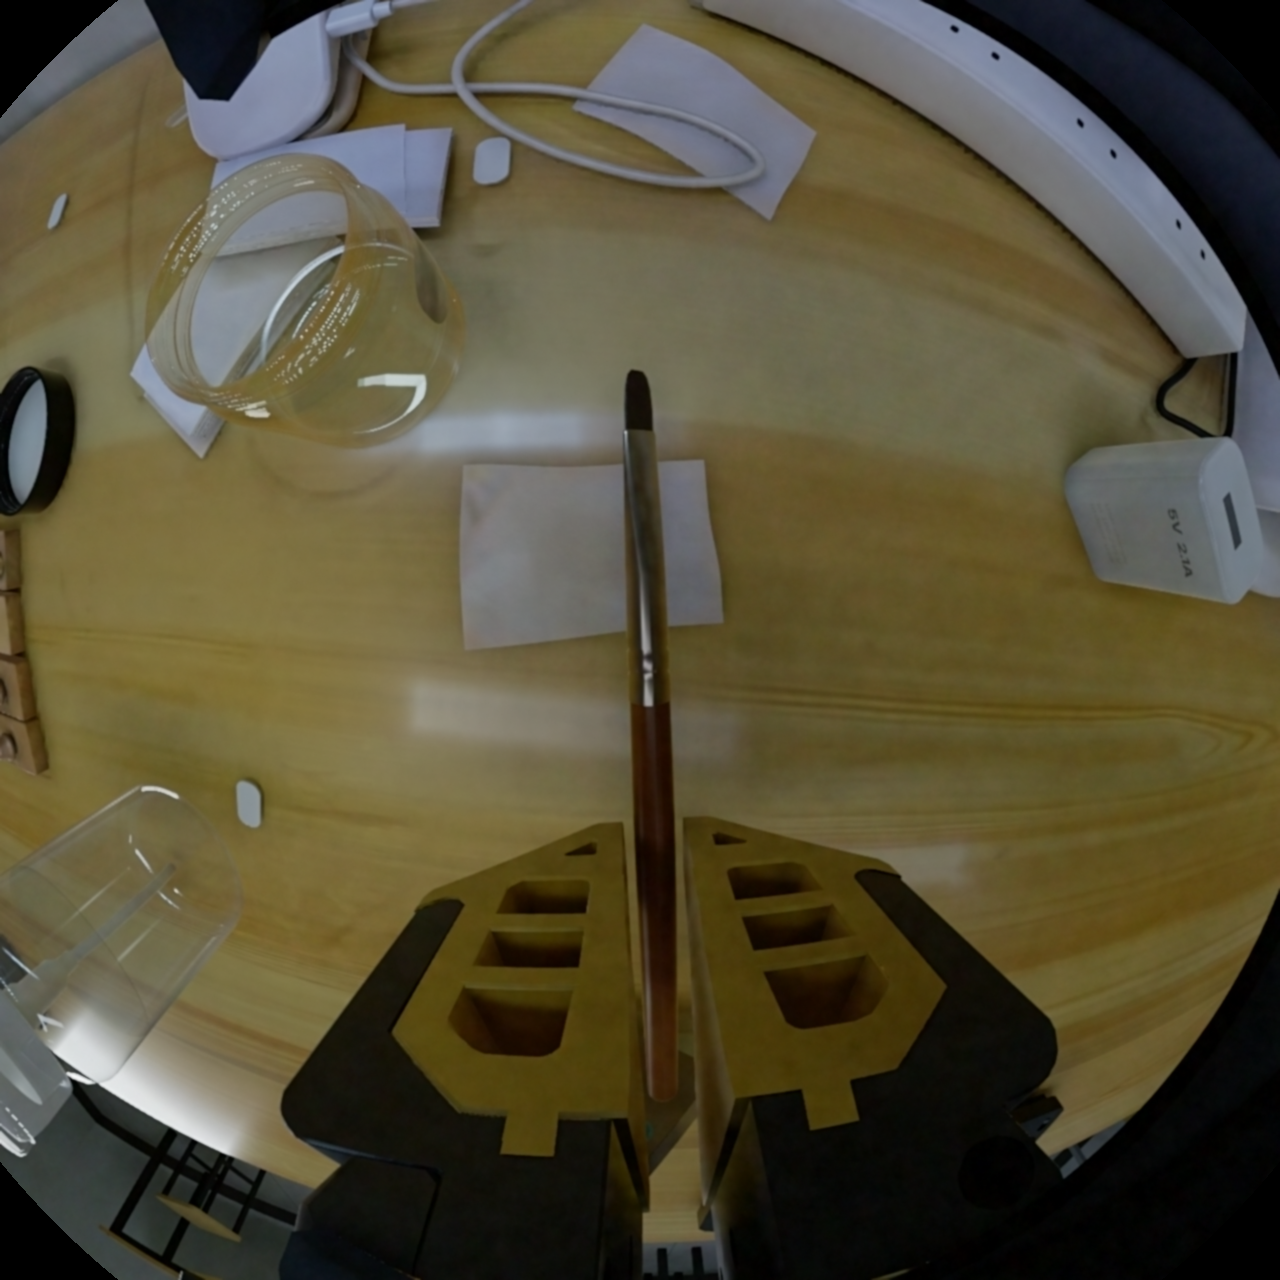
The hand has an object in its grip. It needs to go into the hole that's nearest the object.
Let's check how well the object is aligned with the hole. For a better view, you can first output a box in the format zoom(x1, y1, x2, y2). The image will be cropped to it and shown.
zoom(610, 1000, 760, 1150)
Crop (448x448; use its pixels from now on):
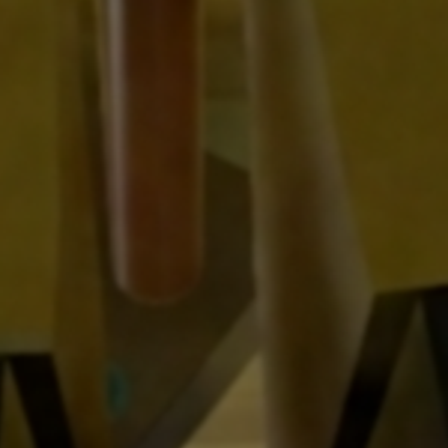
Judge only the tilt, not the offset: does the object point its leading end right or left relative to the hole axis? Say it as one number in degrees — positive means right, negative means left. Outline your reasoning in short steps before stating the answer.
Leading end at (157, 278)
30 mm back along its center line: (151, 85)
If it were straight, that would be at (215, 69)
The difference has a component of 58.0 px left
At about 13.8 px/mm, that's 58.0 / 13.8 = 4.2 mm
Its tail end leans asin(4.2 / 30) = 8° that way, so its leading end points right
Answer: 8
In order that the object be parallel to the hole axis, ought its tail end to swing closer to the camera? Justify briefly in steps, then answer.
Leading end at (157, 278)
30 mm back along its center line: (151, 85)
If it were straight, that would be at (215, 69)
The difference has a component of 25.3 px closer to the camera
At about 9.8 px/mm, that's 25.3 / 9.8 = 2.6 mm
Its tail end leans asin(2.6 / 30) = 5° that way, so its leading end points farther from the camera
Answer: No
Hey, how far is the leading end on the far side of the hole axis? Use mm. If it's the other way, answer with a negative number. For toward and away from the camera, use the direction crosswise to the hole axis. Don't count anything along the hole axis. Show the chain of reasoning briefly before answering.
Leading end at (157, 278), hole at (74, 390)
Gap along the axis ≈ 18.8 mm
Pushed straight in, it lands at (128, 379)
Its miss has a component of 21.9 px farther from the camera
Scale that way ≈ 8.61 px/mm
Offset = 21.9 / 8.61 = 2.5 mm
Answer: 2.5
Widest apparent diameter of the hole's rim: 94 px
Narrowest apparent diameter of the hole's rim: 72 px
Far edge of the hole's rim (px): (84, 356)
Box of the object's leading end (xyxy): [117, 247, 198, 310]
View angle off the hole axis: 30°
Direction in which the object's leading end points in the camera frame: [0.04, 0.97, 0.25]
